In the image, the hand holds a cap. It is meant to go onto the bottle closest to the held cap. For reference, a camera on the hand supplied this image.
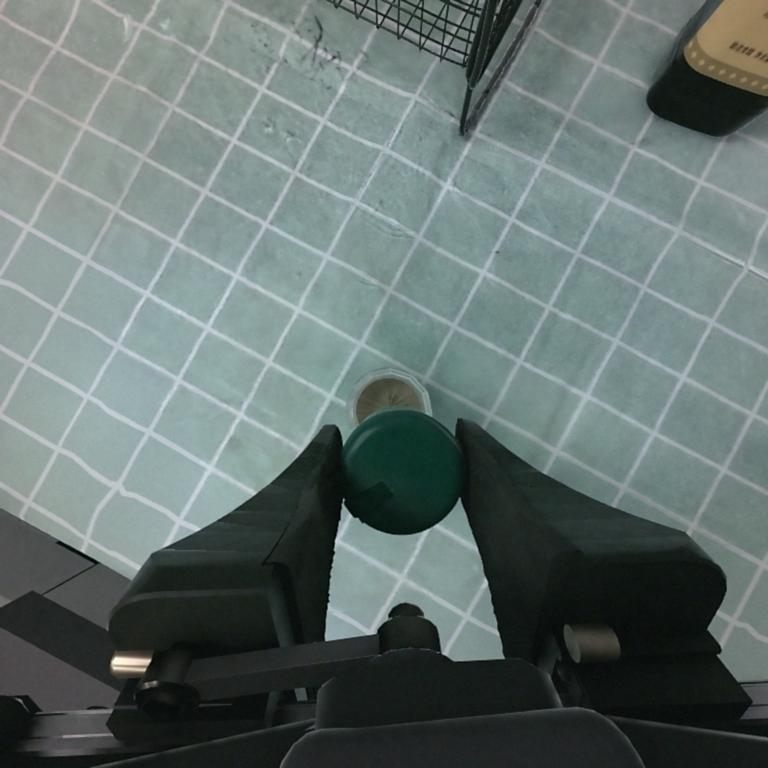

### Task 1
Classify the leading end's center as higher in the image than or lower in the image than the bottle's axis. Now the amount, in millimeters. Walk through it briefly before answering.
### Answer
Leading end at (398, 452), bottle at (388, 411)
Gap along the axis ≈ 3.1 mm
Pushed straight on, it lands at (398, 451)
Its miss has a component of 39.6 px toward the bottom of the picture
Scale that way ≈ 2.81 px/mm
Offset = 39.6 / 2.81 = 14.1 mm
Answer: lower, 14.1 mm
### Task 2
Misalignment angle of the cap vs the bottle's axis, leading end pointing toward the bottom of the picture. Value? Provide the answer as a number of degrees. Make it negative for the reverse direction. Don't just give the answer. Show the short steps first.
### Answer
Leading end at (398, 452)
20 mm back along its center line: (399, 473)
If it were straight, that would be at (399, 464)
The difference has a component of 9.6 px toward the bottom of the picture
At about 3.48 px/mm, that's 9.6 / 3.48 = 2.8 mm
Its tail end leans asin(2.8 / 20) = 8° that way, so its leading end points toward the top of the picture
Answer: -8
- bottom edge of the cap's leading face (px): (398, 498)
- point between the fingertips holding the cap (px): (398, 444)
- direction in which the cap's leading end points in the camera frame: [0.02, -0.11, 0.99]
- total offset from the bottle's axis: 14.5 mm
